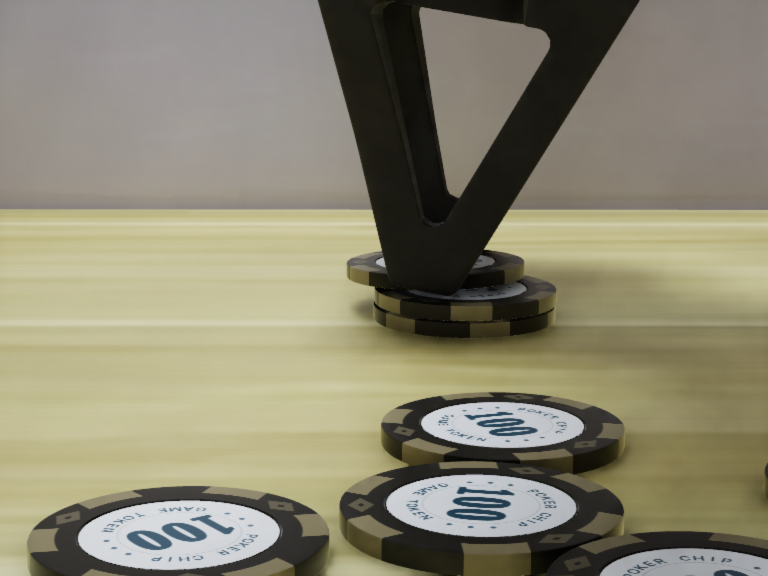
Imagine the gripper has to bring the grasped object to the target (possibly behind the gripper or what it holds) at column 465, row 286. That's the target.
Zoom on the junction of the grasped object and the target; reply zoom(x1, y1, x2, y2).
zoom(230, 80, 590, 440)
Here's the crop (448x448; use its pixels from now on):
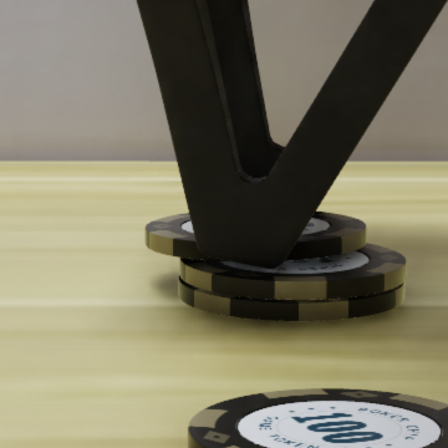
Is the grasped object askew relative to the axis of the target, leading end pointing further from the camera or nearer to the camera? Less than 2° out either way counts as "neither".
neither
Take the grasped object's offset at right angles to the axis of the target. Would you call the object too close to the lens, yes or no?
No
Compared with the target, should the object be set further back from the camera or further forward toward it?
Further forward
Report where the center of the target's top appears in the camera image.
(292, 257)
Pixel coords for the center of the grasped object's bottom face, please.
(255, 242)
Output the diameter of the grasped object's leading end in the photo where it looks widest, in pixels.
221 px
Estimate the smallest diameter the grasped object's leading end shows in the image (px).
37 px
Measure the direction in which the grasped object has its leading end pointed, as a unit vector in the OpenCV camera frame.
[0.01, 0.98, 0.17]
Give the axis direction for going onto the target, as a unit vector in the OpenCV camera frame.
[0.00, 0.98, 0.20]
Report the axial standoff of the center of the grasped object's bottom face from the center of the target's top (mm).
0.8 mm
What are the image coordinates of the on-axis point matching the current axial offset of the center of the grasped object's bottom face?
(292, 252)
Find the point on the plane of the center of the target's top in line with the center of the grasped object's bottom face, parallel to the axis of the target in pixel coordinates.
(255, 247)
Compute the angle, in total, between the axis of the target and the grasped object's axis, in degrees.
1.8°
